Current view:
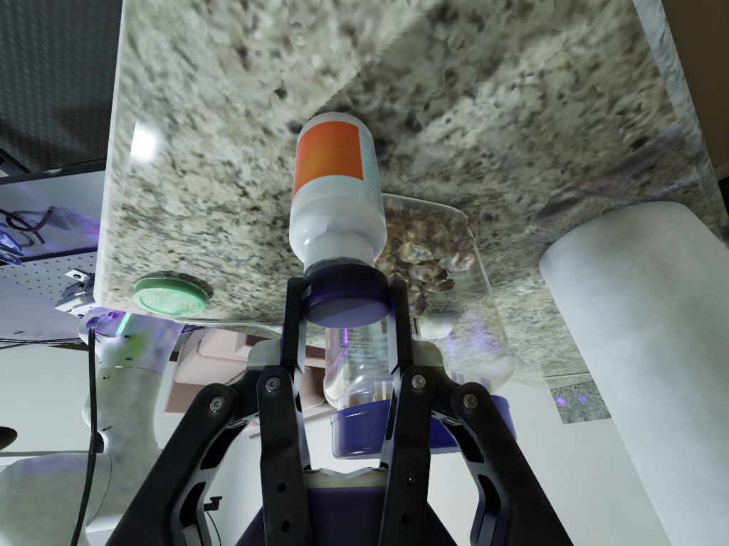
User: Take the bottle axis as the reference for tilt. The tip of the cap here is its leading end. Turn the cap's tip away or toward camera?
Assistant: away
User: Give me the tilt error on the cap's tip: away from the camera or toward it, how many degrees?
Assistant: Toward the camera, 3°
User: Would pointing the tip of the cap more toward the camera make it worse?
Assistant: Yes
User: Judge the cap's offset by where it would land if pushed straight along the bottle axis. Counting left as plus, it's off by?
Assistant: -2.8 mm
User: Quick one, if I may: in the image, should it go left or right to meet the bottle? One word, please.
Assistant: left
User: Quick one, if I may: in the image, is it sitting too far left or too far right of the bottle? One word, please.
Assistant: right
